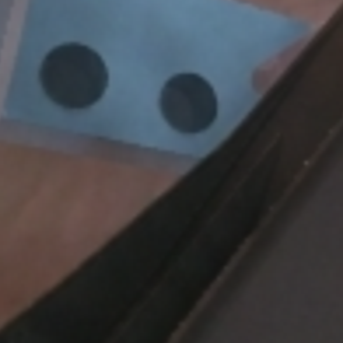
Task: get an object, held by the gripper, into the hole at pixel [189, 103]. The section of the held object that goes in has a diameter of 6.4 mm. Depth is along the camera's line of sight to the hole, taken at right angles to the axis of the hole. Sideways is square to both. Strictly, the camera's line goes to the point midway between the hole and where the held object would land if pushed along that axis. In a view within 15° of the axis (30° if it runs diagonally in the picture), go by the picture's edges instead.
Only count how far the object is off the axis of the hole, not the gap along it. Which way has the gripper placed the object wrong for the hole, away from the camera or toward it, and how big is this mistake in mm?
Away from the camera, 7.4 mm.

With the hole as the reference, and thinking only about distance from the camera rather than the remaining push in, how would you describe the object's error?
Further from the camera than the target

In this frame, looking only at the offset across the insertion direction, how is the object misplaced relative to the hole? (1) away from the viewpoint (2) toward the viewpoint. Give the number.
1
